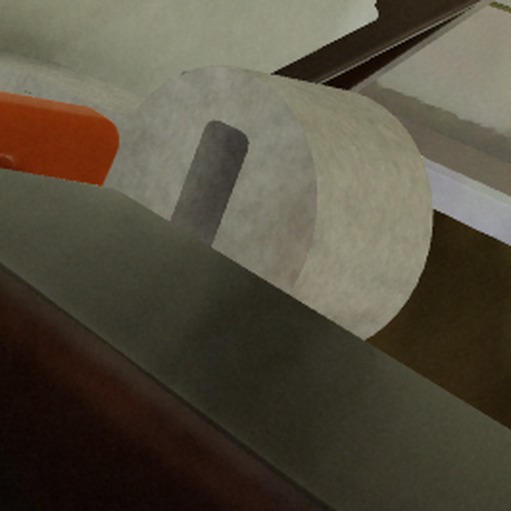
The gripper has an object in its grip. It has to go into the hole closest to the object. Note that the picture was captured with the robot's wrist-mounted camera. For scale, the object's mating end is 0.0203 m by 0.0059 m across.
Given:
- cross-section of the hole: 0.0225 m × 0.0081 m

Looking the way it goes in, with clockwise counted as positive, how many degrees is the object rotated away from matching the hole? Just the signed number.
+5.3
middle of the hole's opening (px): [200, 205]
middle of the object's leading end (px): [86, 189]
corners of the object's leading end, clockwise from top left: [100, 112], [132, 133], [73, 265], [43, 242]
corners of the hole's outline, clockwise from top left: [209, 115], [252, 136], [192, 296], [151, 270]
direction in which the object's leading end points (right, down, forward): [0.75, 0.07, 0.65]
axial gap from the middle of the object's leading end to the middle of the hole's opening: 21.1 mm
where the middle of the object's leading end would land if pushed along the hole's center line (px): [200, 203]
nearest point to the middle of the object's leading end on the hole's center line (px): [87, 191]
